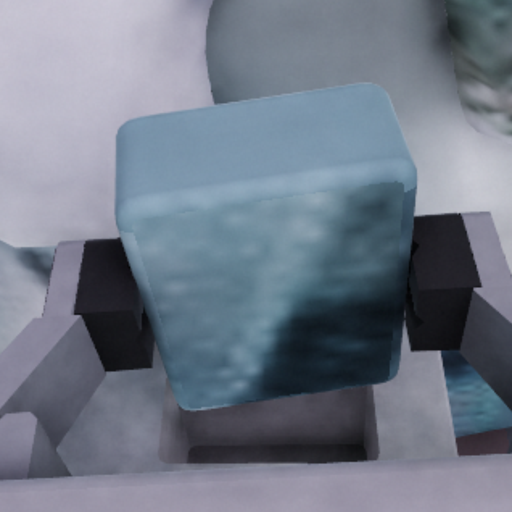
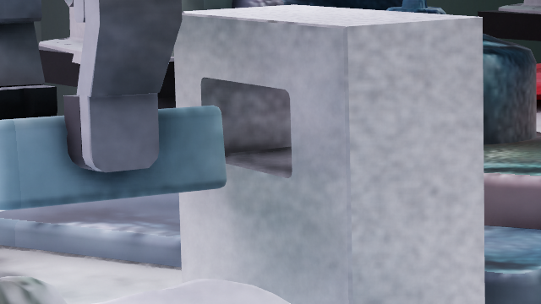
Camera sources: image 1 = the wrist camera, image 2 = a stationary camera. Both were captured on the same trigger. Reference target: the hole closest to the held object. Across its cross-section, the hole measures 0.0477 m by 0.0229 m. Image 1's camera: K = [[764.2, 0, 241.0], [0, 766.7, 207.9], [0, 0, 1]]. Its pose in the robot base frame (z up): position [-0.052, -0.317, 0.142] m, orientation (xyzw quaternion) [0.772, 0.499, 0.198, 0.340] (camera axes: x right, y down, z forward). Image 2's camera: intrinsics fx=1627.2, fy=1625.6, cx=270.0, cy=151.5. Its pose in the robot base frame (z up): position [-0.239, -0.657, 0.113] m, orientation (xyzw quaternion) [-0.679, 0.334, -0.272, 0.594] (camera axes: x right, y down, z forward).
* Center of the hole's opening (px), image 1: (267, 414)
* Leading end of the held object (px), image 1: (282, 356)
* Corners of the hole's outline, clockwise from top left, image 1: (167, 371), (371, 367), (380, 462), (156, 463)
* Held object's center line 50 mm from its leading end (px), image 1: (260, 194)
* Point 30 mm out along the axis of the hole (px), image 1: (258, 337)
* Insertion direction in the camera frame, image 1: [0.09, 0.69, 0.72]
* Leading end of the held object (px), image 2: (187, 147)
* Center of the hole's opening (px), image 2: (244, 125)
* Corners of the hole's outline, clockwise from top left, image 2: (200, 76), (290, 90), (292, 179), (203, 158)
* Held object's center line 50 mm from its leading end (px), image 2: (11, 163)
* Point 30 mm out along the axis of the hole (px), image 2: (143, 136)
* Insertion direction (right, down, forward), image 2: [0.86, -0.10, 0.50]
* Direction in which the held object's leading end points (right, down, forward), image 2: [0.85, -0.08, 0.53]
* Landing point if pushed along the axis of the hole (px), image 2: (237, 142)
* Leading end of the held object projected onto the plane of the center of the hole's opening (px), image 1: (285, 394)
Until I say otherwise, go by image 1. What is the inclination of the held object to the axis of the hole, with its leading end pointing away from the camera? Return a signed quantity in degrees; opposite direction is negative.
+1
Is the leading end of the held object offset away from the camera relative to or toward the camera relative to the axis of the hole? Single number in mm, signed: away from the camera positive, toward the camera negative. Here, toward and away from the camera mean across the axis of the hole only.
+4.5
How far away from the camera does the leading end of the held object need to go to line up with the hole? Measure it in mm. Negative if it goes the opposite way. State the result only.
-4.5
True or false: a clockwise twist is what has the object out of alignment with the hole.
False
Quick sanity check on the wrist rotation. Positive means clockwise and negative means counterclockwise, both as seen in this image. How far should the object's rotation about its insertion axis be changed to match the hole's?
8°
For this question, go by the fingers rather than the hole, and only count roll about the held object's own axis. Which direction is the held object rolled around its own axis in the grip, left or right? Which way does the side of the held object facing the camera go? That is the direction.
Right
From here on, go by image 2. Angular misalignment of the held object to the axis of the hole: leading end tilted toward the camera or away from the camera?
Away
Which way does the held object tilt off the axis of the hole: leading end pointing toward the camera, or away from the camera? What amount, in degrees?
Away, 2°
